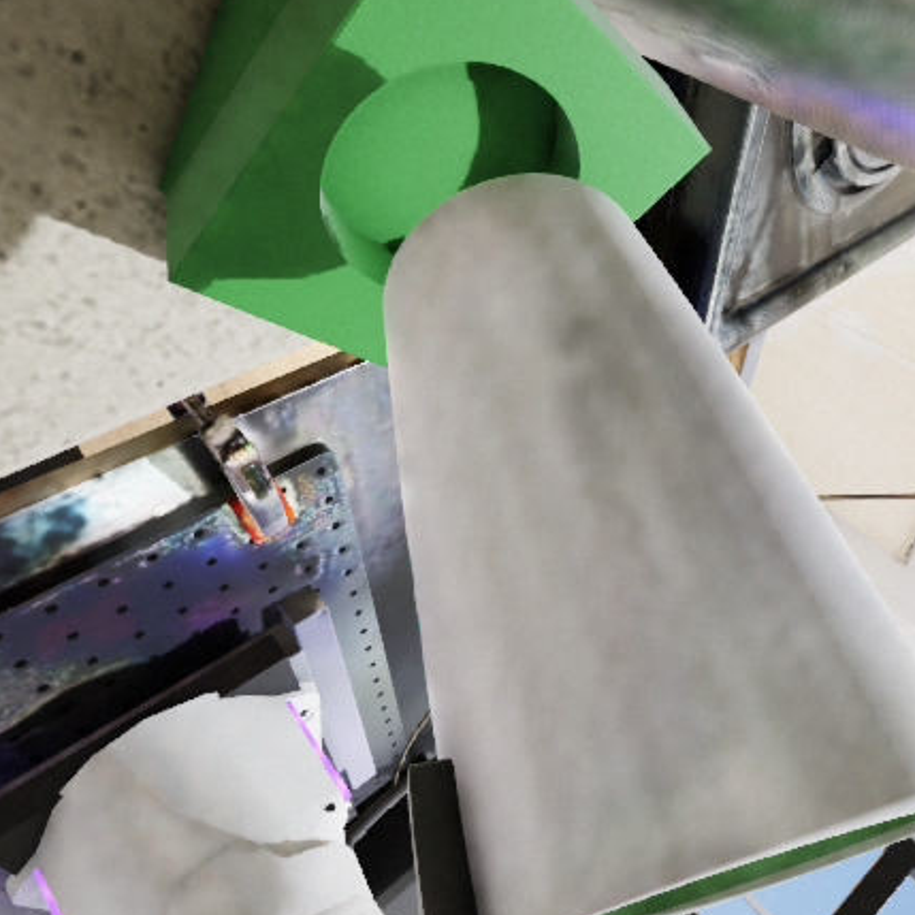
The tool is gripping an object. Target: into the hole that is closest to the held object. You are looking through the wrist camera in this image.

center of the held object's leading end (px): (512, 288)
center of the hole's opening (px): (455, 195)
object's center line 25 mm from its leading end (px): (535, 350)
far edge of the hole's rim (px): (489, 287)
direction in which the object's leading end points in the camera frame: [-0.26, -0.78, 0.57]
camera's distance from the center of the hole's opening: 23.8 cm
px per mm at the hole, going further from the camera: 2.8
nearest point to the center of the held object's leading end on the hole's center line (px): (488, 291)
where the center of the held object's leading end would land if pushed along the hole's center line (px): (476, 193)
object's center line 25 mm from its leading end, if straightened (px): (537, 353)
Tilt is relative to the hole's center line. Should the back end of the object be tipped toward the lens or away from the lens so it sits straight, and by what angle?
Away from the lens, 3°
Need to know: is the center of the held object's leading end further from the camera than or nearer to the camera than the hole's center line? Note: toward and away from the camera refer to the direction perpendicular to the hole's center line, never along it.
further
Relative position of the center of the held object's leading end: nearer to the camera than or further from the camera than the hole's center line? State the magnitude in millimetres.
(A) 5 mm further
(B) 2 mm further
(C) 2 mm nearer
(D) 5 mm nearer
B
